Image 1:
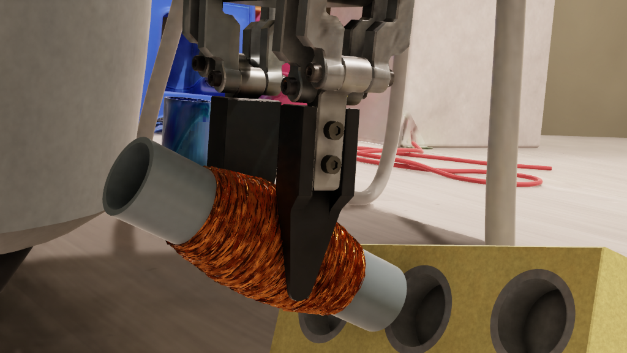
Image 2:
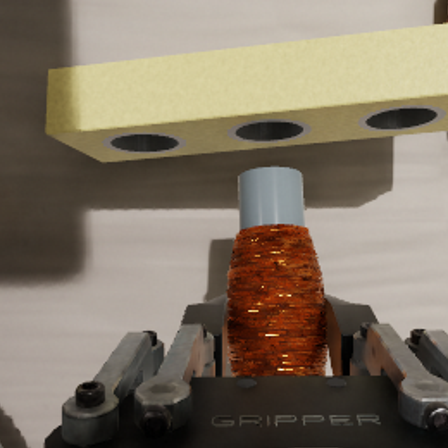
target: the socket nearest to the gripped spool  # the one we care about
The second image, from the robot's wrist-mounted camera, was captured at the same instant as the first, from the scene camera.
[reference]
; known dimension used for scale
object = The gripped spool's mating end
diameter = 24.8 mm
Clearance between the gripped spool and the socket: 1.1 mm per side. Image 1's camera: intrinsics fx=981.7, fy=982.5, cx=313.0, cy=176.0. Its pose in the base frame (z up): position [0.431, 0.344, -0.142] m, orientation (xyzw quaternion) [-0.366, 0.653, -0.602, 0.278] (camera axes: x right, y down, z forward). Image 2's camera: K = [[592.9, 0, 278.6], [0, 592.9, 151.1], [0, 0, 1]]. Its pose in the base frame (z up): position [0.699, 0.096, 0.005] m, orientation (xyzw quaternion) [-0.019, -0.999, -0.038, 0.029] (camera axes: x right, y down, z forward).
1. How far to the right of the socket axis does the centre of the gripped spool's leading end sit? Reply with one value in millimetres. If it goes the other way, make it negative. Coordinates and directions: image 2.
-0.6
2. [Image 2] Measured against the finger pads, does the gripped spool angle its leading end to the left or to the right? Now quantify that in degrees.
Left, 2°
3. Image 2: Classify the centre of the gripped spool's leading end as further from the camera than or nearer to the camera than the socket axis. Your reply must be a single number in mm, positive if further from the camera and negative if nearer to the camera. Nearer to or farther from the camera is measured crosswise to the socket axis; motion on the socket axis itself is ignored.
0.0
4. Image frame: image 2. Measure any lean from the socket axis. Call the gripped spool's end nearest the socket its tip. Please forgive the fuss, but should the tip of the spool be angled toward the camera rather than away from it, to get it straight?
Yes
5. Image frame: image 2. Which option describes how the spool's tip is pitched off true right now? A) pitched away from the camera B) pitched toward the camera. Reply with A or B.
A
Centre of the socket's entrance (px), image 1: [416, 309]
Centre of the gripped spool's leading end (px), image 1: [380, 297]
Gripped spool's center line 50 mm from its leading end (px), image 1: [275, 247]
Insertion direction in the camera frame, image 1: [0.74, 0.31, 0.59]
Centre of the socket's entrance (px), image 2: [269, 131]
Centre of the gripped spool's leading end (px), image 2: [270, 176]
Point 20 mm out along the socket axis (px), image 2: [271, 181]
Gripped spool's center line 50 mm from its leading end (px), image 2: [275, 308]
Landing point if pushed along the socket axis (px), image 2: [267, 131]
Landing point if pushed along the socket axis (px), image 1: [415, 309]
